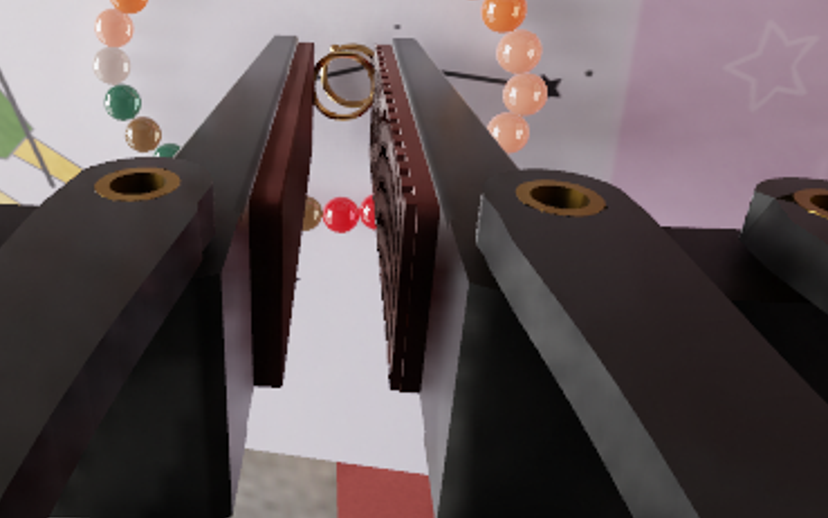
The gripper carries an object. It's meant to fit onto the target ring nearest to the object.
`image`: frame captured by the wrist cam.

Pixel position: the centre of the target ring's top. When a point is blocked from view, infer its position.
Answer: (350, 75)

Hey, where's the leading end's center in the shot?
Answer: (345, 85)

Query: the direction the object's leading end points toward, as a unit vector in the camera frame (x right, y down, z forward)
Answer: [0.04, -0.23, 0.97]

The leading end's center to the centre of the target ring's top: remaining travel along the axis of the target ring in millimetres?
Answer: 6.8 mm

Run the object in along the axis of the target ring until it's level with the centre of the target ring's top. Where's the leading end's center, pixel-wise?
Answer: (351, 75)

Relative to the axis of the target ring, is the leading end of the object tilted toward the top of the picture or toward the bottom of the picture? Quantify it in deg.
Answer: Down, 12.0°

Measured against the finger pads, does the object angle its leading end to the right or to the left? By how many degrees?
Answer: Hard to tell from this view: probably between 29.0° left and 12.0° right. I'd look again from closer, or from another side.
